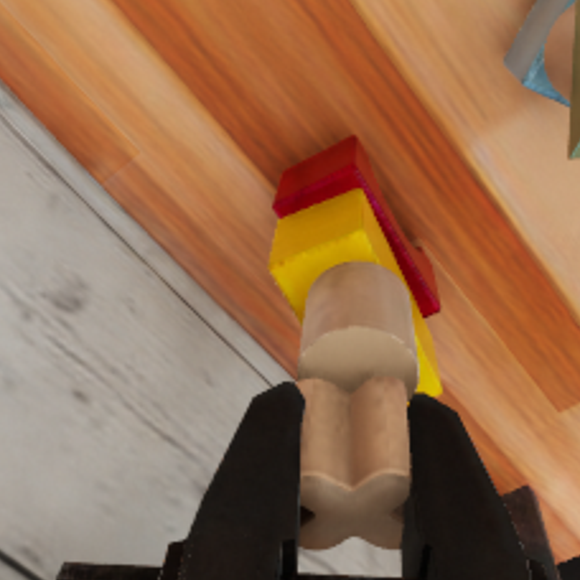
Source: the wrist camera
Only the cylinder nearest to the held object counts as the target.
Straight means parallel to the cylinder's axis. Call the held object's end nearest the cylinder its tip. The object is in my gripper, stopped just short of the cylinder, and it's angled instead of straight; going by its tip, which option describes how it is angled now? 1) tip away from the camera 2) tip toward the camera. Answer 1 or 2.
2
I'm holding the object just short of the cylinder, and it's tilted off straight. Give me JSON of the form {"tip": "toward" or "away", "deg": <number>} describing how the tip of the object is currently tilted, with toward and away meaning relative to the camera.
{"tip": "toward", "deg": 5}
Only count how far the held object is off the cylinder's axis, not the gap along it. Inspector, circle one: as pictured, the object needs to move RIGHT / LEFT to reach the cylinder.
Right
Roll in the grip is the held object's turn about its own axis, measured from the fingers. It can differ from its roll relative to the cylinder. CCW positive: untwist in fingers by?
-7°
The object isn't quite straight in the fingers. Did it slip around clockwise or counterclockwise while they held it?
It slipped around counterclockwise, 7 degrees.
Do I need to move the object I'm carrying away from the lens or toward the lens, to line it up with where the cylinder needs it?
I need to move it toward the lens.
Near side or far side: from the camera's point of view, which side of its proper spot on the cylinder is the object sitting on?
Far side
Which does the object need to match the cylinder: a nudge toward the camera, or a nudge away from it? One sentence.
It needs a nudge toward the camera.
